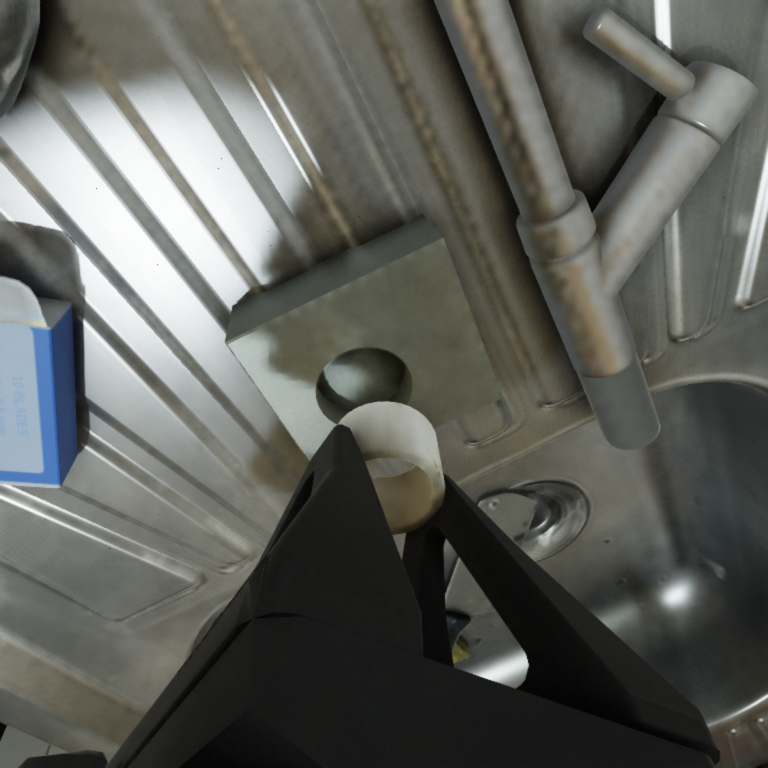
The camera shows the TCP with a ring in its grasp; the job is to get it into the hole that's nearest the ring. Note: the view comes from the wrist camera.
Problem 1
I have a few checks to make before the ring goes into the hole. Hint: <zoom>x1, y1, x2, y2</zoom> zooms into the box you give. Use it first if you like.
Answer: <zoom>270, 330, 480, 540</zoom>
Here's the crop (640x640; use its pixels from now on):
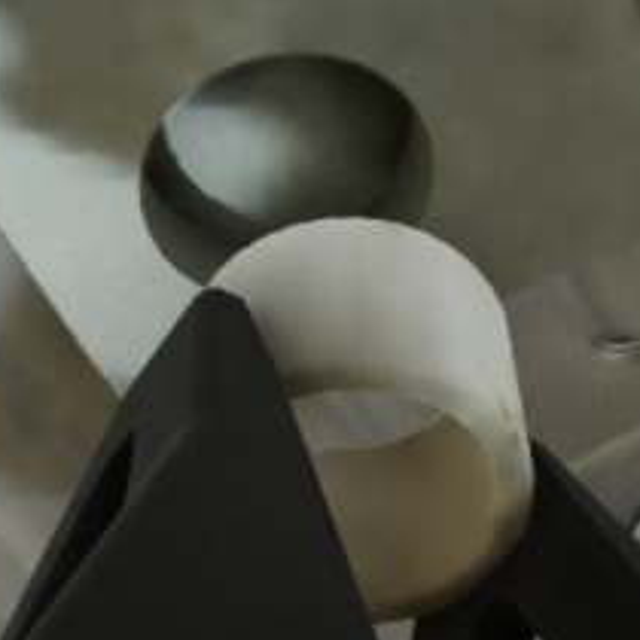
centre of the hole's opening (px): (288, 184)
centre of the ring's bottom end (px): (346, 346)
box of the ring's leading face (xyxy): [186, 213, 507, 465]
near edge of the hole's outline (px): (257, 57)
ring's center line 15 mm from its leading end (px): (351, 460)
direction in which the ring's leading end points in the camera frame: [-0.03, -0.54, 0.84]
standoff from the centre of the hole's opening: 27.8 mm
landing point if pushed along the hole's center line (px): (305, 184)
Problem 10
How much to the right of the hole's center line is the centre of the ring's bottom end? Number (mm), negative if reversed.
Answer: 1.8
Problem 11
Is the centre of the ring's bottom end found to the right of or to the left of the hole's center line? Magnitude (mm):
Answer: 1.8 mm right
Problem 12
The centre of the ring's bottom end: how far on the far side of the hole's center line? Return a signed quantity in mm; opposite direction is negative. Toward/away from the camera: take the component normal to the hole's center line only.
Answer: 0.5
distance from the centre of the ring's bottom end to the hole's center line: 1.8 mm
